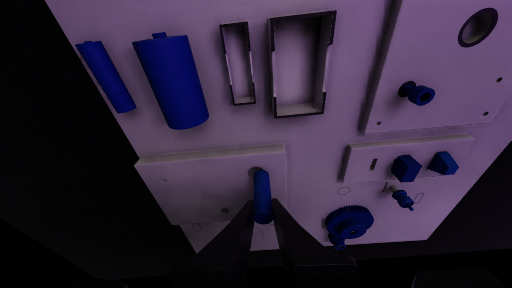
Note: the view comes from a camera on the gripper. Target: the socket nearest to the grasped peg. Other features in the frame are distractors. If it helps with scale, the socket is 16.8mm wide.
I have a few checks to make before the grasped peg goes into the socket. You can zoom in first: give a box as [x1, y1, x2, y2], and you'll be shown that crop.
[220, 130, 320, 230]
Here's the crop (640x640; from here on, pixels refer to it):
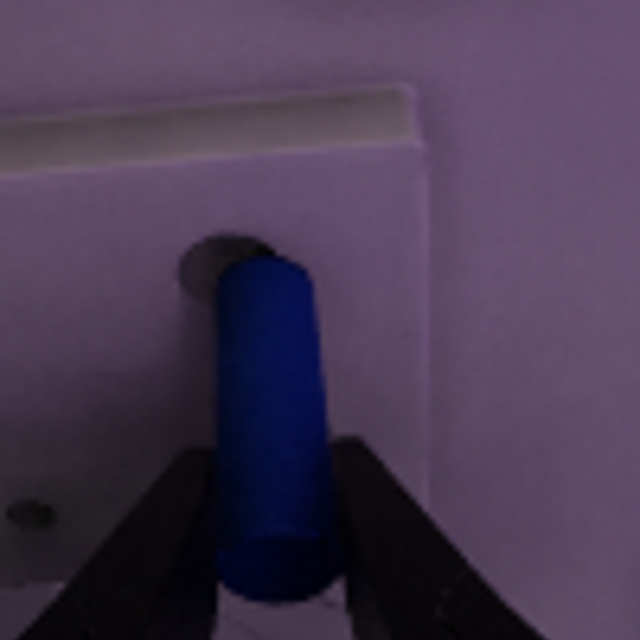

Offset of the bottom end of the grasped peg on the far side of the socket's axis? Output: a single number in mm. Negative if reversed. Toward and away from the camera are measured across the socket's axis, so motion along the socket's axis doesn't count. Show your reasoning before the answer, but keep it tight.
Leading end at (263, 289), socket at (229, 274)
Gap along the axis ≈ 1.7 mm
Pushed straight in, it lands at (263, 282)
Its miss has a component of 9.2 px away from the camera
Scale that way ≈ 4.55 px/mm
Offset = 9.2 / 4.55 = 2.0 mm
Answer: +2.0
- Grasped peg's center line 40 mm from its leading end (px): (275, 506)
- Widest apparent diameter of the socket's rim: 104 px
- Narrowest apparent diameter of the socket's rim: 77 px
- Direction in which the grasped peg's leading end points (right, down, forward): [-0.02, -0.57, 0.82]
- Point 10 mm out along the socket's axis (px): (230, 320)
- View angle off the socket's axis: 44°
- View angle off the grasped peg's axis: 45°
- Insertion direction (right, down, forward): [-0.01, -0.56, 0.83]
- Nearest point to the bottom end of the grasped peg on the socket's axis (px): (229, 281)
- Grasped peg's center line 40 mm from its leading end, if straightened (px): (275, 506)
